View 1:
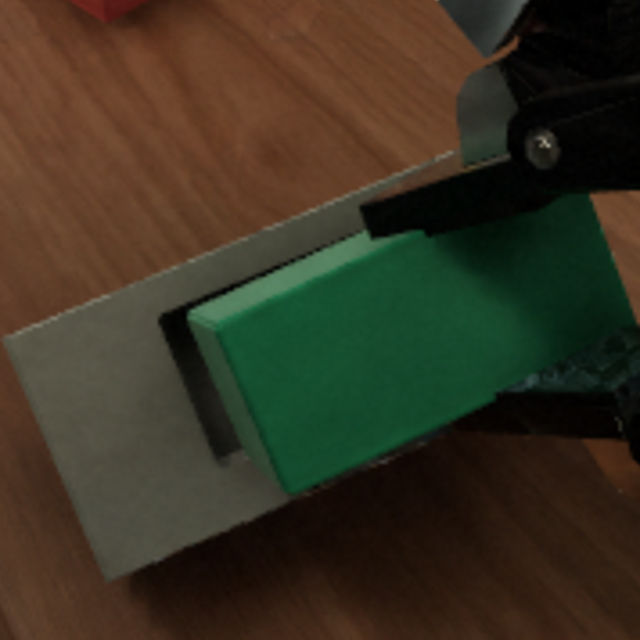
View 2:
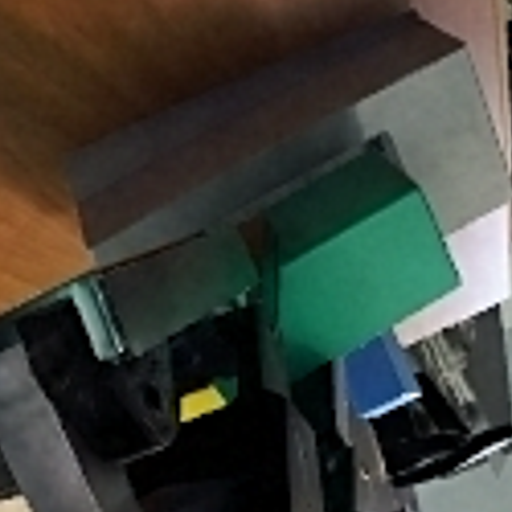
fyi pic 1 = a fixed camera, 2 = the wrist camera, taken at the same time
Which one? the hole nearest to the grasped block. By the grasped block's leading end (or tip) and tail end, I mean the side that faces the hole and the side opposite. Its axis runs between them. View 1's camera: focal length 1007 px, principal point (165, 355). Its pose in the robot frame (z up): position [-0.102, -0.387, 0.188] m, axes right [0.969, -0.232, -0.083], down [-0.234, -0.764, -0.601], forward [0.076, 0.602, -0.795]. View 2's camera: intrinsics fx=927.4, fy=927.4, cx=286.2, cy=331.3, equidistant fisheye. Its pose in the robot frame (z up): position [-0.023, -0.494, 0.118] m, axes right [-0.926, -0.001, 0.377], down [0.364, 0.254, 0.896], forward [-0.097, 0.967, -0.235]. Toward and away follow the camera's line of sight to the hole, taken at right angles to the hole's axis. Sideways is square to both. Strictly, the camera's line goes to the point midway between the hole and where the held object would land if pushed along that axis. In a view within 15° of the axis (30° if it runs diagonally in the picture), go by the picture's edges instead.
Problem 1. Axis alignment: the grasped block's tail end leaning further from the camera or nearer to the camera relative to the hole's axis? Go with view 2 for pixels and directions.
nearer
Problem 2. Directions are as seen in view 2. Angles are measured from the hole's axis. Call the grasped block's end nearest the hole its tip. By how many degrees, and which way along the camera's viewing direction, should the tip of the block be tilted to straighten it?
4° toward the camera
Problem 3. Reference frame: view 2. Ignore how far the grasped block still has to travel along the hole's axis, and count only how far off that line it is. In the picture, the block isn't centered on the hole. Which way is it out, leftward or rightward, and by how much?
Leftward, 3.9 mm
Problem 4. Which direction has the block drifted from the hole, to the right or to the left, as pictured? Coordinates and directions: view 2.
It has drifted to the left.
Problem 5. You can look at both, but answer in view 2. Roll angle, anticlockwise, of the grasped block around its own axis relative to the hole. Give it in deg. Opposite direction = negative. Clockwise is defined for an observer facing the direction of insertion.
2
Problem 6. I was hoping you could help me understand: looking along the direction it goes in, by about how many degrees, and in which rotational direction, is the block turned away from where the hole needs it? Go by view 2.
2° counterclockwise
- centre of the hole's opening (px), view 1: (345, 327)
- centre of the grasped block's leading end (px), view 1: (369, 316)
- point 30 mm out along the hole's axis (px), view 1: (398, 329)
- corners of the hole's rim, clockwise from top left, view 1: (155, 316), (468, 185), (528, 338), (220, 471)
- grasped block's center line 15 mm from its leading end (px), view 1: (399, 321)
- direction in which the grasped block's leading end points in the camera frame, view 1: [-0.12, -0.10, 0.99]
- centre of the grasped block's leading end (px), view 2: (291, 253)
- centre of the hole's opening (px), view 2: (300, 237)
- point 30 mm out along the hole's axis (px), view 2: (341, 297)
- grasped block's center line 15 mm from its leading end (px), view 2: (308, 279)
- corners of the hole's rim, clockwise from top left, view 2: (162, 251), (388, 129), (426, 224), (217, 340)
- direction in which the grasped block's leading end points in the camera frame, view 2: [-0.26, -0.47, 0.85]
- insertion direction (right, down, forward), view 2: [-0.29, -0.52, 0.81]
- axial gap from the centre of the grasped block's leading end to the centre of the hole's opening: 3.5 mm
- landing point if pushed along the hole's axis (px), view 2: (287, 246)
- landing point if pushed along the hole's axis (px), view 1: (363, 316)
